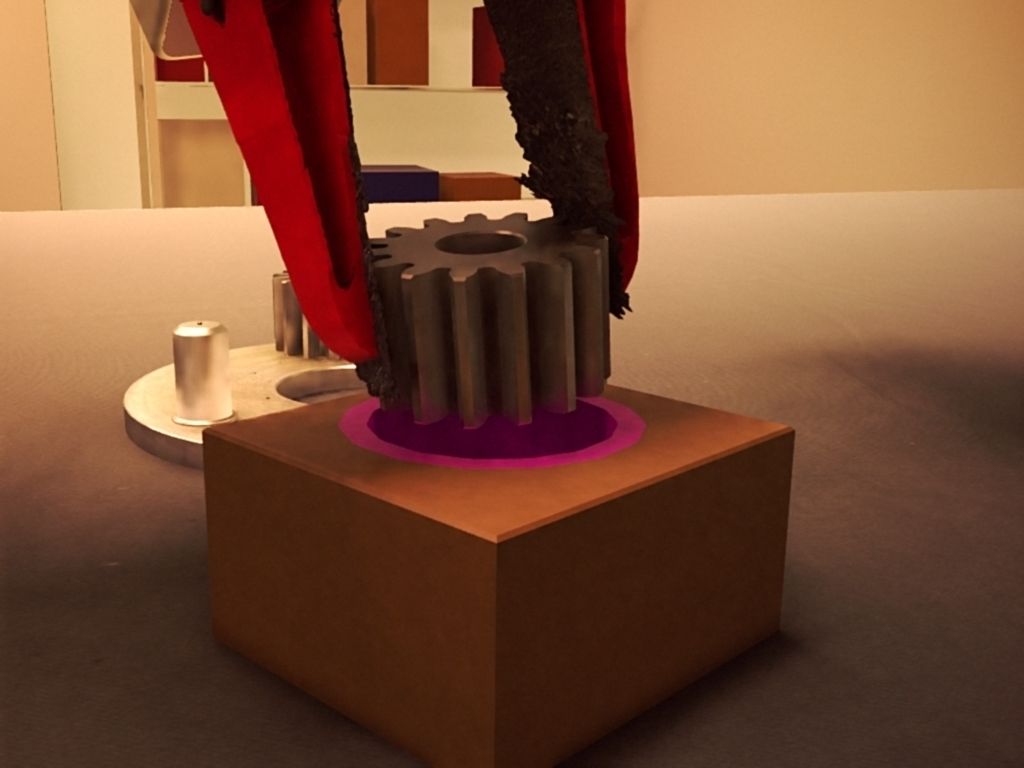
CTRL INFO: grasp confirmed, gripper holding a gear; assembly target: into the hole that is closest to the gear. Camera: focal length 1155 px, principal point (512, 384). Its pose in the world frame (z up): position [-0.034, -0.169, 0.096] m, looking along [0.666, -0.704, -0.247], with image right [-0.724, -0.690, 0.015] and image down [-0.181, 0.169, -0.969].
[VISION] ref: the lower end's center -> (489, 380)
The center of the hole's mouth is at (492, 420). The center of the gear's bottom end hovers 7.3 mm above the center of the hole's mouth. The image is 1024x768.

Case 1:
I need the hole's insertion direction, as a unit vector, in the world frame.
[0.00, 0.00, -1.00]
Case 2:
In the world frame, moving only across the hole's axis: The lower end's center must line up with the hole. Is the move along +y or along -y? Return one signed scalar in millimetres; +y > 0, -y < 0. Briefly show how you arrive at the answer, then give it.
Move right ≈ 0.6 mm, along [-0.71, -0.70, 0.00]
Move farther from the camera ≈ -0.2 mm, along [0.70, -0.71, 0.00]
y: 0.6 × -0.7 + -0.2 × -0.71 = -0.3 mm
Answer: -0.3
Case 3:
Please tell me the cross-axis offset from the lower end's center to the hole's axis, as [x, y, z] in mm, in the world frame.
[-0.6, -0.3, 0.0]
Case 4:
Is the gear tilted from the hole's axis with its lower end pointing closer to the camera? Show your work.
Lower end at (489, 380)
20 mm back along its center line: (482, 270)
If it were straight, that would be at (490, 267)
The difference has a component of 2.3 px closer to the camera
At about 0.89 px/mm, that's 2.3 / 0.89 = 2.6 mm
Its back end leans asin(2.6 / 20) = 7° that way, so its lower end points farther from the camera
Answer: no
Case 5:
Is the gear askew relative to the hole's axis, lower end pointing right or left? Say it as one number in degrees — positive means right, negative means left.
+4
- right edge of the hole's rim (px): (617, 421)
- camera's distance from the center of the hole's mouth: 20.4 cm
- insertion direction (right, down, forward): [-0.01, 0.97, 0.25]
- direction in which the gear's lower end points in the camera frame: [0.05, 0.93, 0.37]
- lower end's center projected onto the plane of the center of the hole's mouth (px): (488, 420)
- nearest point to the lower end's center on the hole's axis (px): (493, 380)
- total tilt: 8°
